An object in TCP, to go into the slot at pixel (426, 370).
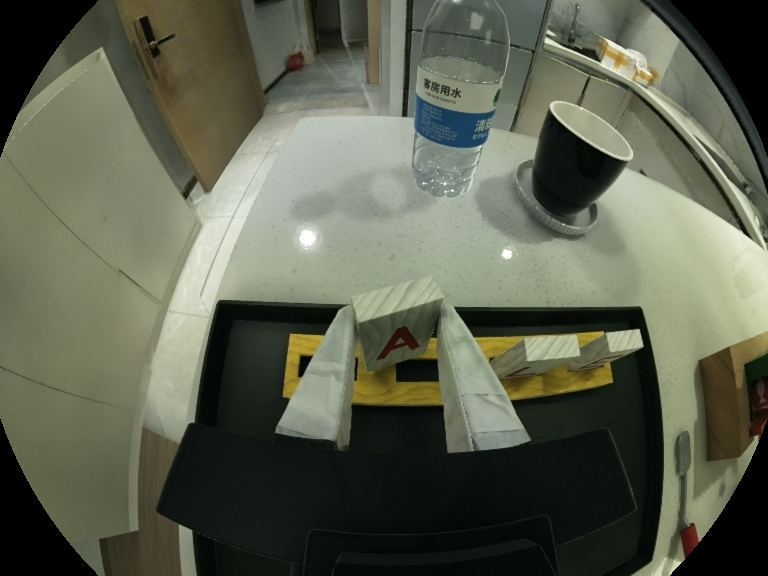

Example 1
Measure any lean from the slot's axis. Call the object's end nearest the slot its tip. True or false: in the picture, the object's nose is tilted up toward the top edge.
False

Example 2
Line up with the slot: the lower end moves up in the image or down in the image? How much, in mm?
7.3 mm down

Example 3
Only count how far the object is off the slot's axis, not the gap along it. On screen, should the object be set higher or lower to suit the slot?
lower

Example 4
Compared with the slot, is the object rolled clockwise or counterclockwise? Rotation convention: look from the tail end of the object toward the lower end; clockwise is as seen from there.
counterclockwise

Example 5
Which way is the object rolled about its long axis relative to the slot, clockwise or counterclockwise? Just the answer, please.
counterclockwise

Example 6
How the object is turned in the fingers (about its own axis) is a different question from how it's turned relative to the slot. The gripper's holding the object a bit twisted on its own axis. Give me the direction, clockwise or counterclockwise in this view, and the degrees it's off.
Counterclockwise, 20°

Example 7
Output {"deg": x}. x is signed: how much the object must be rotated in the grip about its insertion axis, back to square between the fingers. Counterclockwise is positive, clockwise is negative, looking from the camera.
{"deg": -20}

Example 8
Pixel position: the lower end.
(393, 353)

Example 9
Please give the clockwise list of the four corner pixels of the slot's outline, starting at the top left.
(395, 358), (455, 358), (456, 381), (395, 382)

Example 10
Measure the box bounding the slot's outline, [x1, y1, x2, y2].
[395, 358, 456, 382]

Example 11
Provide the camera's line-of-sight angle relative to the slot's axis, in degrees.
13

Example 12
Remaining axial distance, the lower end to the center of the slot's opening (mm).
Hard to tell from nearly end-on: probably 0 to 15 mm. A side view would settle it.

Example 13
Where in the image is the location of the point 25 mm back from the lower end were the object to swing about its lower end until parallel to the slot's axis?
(395, 340)

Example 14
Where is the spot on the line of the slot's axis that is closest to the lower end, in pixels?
(429, 366)

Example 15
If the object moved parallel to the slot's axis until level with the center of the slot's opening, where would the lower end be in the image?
(392, 358)
